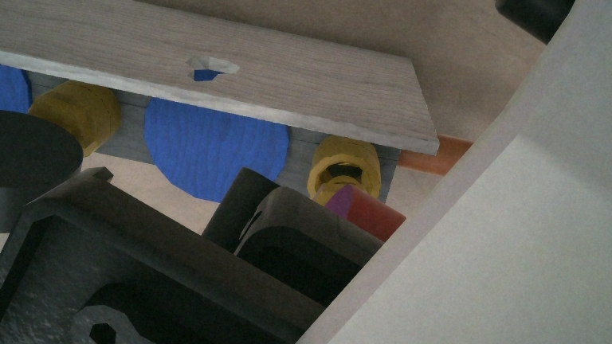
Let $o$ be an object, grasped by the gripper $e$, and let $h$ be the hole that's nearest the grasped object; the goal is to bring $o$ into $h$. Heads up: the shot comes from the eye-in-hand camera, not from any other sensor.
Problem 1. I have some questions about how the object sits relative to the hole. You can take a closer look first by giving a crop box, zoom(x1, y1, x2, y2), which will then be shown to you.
zoom(290, 140, 390, 240)
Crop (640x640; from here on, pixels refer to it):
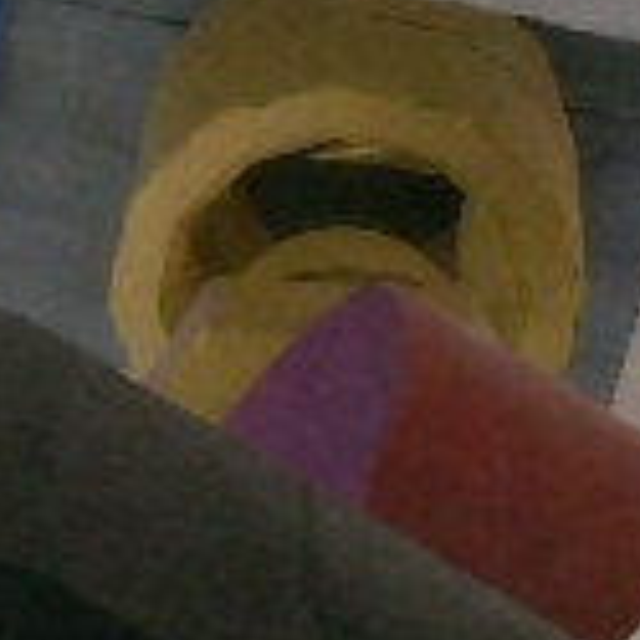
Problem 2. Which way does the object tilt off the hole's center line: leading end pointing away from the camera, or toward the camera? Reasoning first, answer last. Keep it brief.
Leading end at [344, 329]
20 mm back along its center line: [333, 470]
If it were straight, that would be at [331, 499]
The difference has a component of 27.8 px toward the camera
At about 15.45 px/mm, that's 27.8 / 15.45 = 1.8 mm
Its tail end leans asin(1.8 / 20) = 5° that way, so its leading end points away from the camera
So: Away
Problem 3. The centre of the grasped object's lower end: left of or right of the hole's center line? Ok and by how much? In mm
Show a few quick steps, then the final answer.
Leading end at [344, 329], hole at [343, 301]
Gap along the axis ≈ 4.7 mm
Pushed straight in, it lands at [346, 294]
Its miss has a component of 2.7 px right
Scale that way ≈ 16.02 px/mm
Offset = 2.7 / 16.02 = 0.2 mm
So: Right, 0.2 mm
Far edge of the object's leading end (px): [336, 437]
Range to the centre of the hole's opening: 20.5 cm
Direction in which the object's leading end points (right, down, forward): [0.10, -0.36, 0.93]
